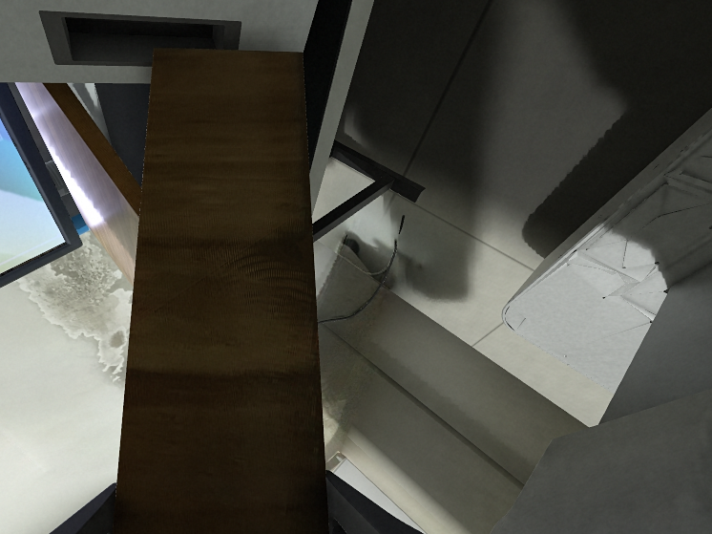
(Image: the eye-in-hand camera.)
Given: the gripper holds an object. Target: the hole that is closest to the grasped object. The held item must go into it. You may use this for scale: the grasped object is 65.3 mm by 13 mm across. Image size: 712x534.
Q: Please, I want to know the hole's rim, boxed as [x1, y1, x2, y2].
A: [60, 17, 225, 64]
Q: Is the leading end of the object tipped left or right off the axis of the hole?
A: right
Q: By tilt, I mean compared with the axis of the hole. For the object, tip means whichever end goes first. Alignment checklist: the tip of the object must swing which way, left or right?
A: left
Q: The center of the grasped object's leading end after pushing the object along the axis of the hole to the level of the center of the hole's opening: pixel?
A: (223, 50)
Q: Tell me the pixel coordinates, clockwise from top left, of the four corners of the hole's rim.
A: (60, 17), (225, 25), (221, 64), (72, 60)
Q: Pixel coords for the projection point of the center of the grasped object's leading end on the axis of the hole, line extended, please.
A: (153, 58)
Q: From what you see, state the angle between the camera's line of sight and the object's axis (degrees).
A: 35°
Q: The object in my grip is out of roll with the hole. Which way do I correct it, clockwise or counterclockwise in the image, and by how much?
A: Clockwise, by 8°.
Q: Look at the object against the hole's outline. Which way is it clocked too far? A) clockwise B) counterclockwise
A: B
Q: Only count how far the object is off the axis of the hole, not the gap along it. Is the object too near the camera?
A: No
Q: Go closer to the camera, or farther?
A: Closer.
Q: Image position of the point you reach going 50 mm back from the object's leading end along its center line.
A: (227, 157)
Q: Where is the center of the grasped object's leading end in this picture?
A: (228, 65)
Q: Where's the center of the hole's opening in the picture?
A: (149, 42)
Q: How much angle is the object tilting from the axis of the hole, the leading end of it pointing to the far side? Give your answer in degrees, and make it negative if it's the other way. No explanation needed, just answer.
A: -1
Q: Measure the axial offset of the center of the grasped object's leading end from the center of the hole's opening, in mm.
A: 10 mm
